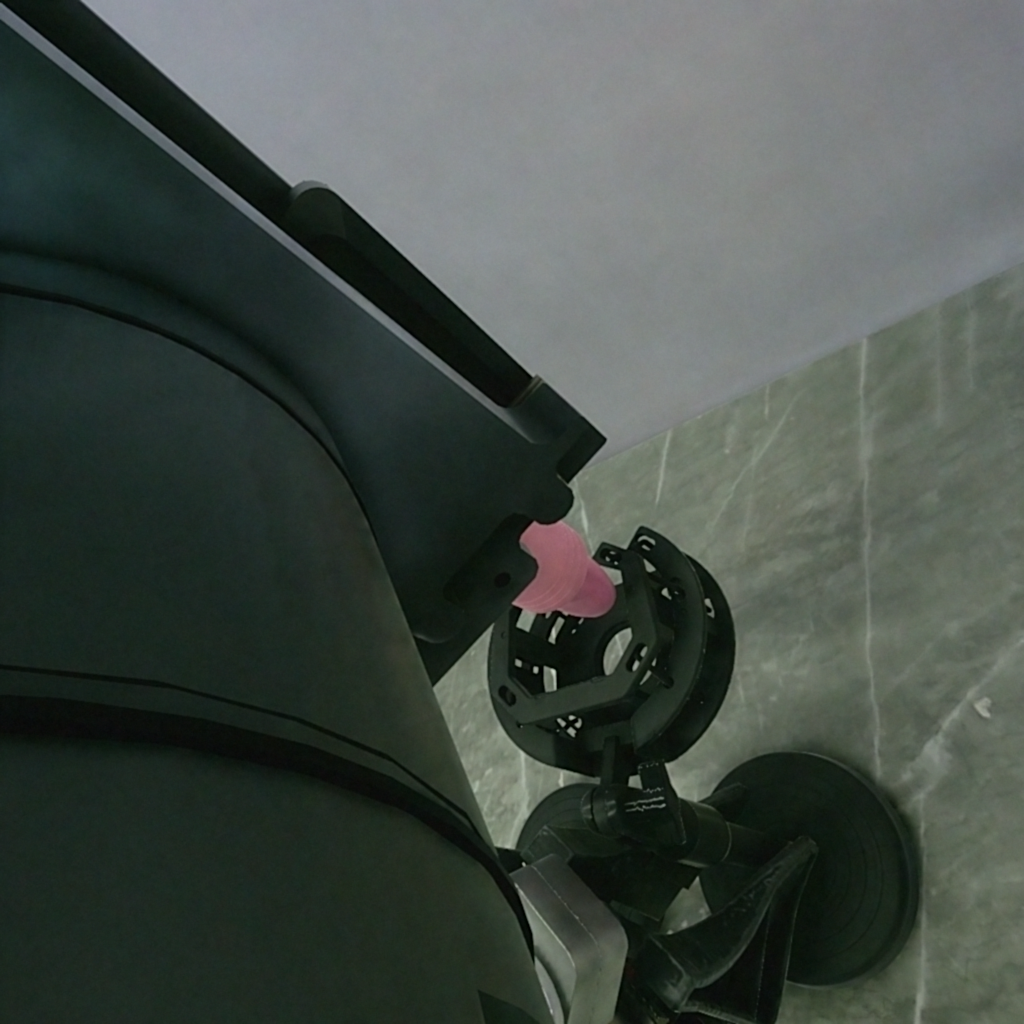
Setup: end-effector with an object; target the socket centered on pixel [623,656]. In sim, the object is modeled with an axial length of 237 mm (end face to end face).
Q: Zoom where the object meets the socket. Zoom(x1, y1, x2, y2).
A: zoom(440, 460, 750, 770)
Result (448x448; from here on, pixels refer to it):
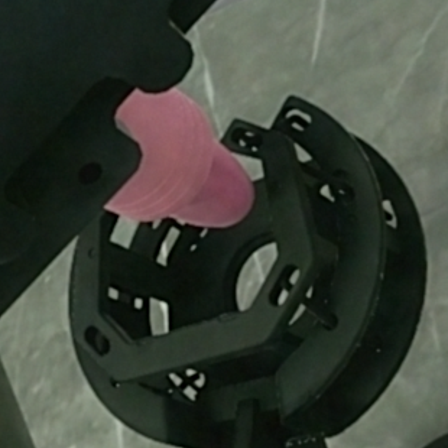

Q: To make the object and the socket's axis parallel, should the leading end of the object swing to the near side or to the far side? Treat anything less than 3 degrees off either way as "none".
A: near side

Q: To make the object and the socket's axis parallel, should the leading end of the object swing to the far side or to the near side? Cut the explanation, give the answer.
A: near side

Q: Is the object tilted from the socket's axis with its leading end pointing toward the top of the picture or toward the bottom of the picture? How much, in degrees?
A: 1 degree up

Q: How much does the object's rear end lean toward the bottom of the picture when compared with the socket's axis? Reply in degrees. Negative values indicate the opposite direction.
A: 1

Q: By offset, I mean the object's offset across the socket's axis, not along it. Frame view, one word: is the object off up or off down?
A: up

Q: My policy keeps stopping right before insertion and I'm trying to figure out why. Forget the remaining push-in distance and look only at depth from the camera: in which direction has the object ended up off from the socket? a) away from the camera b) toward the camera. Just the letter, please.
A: b

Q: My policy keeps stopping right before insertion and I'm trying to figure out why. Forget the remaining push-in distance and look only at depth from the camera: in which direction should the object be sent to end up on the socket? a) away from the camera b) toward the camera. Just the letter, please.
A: a
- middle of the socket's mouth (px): (265, 283)
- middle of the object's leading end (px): (227, 197)
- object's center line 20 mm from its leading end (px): (189, 175)
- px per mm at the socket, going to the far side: 2.8
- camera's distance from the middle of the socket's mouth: 31.8 cm
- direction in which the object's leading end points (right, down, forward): [0.57, 0.36, 0.74]
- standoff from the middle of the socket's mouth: 49.1 mm
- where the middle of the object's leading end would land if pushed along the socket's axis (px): (320, 254)
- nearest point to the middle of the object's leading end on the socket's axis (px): (169, 231)
